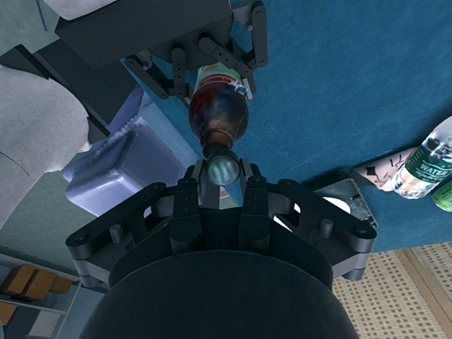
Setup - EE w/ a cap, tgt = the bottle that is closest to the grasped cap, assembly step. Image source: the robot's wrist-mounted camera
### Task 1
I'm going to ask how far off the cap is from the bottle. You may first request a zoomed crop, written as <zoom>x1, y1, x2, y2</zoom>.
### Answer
<zoom>160, 120, 260, 220</zoom>
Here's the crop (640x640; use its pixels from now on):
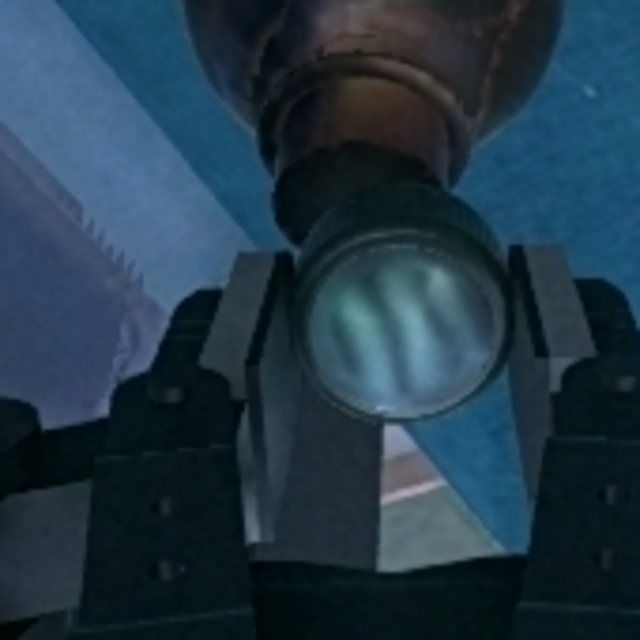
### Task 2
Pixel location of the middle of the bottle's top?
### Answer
[360, 208]
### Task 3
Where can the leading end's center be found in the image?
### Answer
[402, 280]
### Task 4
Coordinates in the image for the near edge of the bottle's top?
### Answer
[362, 138]
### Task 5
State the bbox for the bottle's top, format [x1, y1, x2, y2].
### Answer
[272, 138, 448, 270]
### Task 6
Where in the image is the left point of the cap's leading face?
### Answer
[296, 274]
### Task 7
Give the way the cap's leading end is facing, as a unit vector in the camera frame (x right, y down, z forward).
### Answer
[-0.01, -0.43, 0.90]
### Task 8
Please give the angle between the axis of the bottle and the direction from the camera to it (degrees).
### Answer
42
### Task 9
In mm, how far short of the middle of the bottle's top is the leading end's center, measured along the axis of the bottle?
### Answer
14 mm
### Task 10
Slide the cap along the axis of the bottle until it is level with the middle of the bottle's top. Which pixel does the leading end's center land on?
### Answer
[404, 210]
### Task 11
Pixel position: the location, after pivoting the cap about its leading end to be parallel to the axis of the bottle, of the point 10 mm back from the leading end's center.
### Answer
[400, 334]
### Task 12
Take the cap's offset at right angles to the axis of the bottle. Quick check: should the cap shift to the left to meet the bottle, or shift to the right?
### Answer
It should shift to the left.
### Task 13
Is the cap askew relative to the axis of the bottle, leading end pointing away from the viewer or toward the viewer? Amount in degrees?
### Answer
21° away
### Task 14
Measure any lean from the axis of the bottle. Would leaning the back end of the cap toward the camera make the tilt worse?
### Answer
Yes
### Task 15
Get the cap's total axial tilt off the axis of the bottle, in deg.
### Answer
21
